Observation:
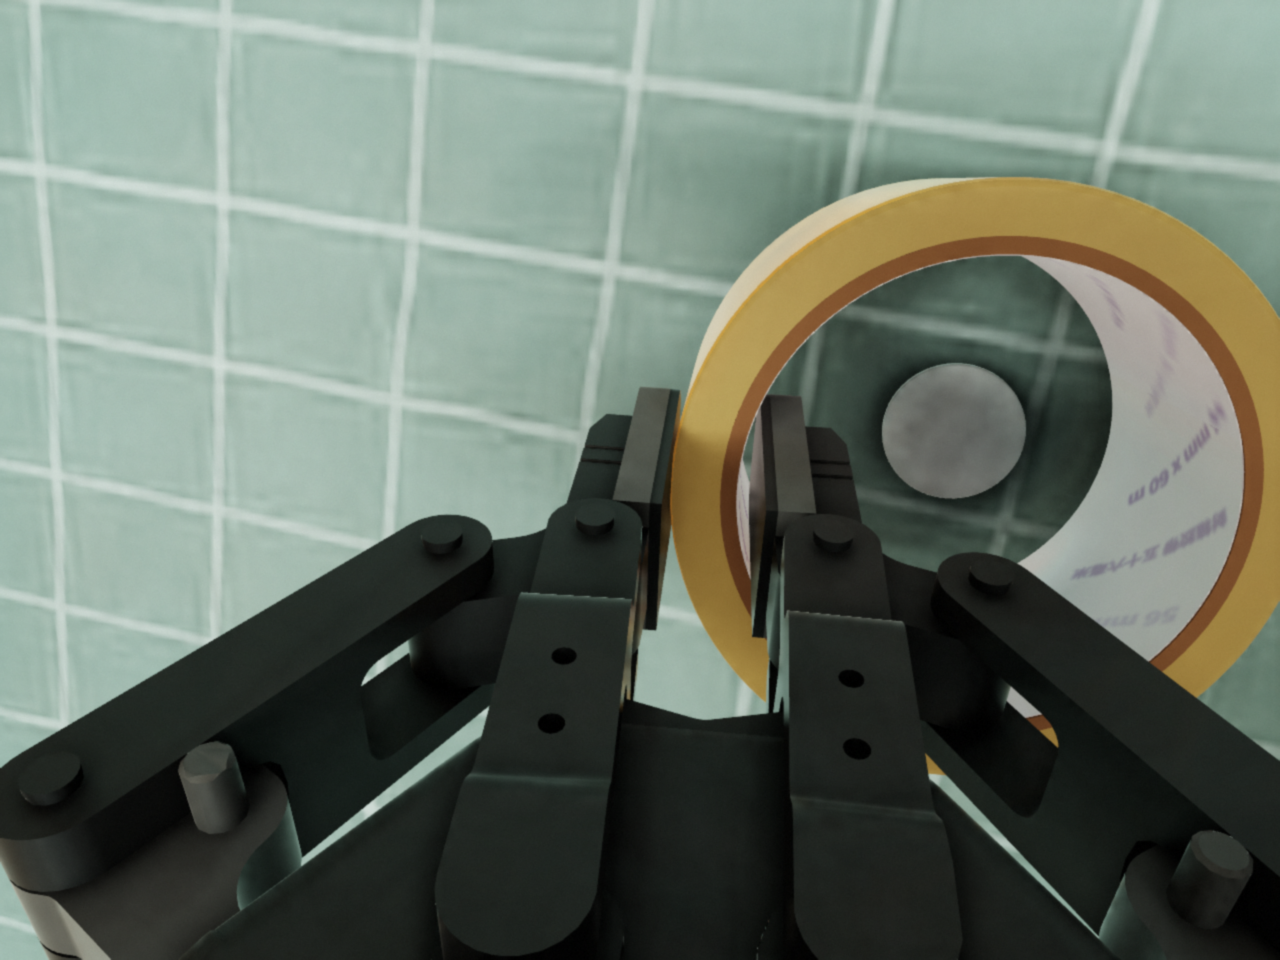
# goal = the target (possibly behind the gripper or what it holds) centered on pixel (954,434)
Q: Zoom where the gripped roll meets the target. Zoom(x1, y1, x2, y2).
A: zoom(480, 0, 1260, 780)
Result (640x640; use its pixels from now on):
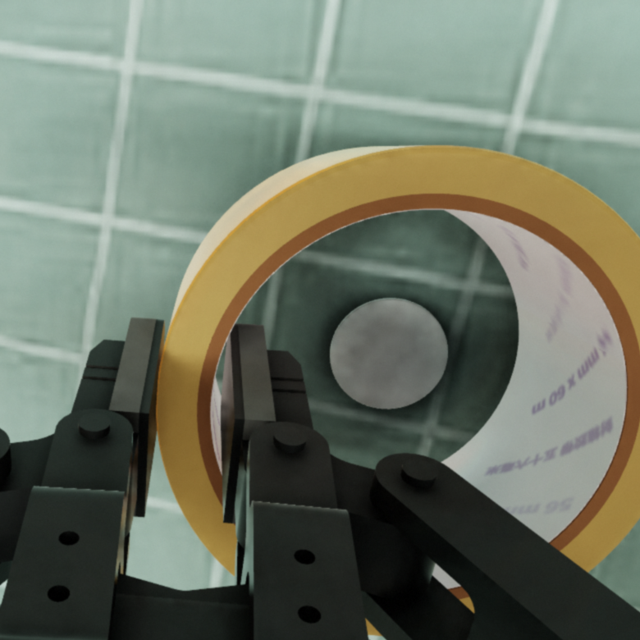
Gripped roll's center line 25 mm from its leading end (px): x=381, y=373
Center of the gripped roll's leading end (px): x=362, y=346

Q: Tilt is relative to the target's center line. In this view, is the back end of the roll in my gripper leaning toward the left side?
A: No
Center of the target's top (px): x=389, y=356
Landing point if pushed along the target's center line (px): x=360, y=342

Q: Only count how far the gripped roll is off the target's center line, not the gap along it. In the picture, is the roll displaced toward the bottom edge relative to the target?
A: No

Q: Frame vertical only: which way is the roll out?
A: Toward the top
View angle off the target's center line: 15°
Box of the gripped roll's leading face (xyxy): [171, 147, 564, 521]
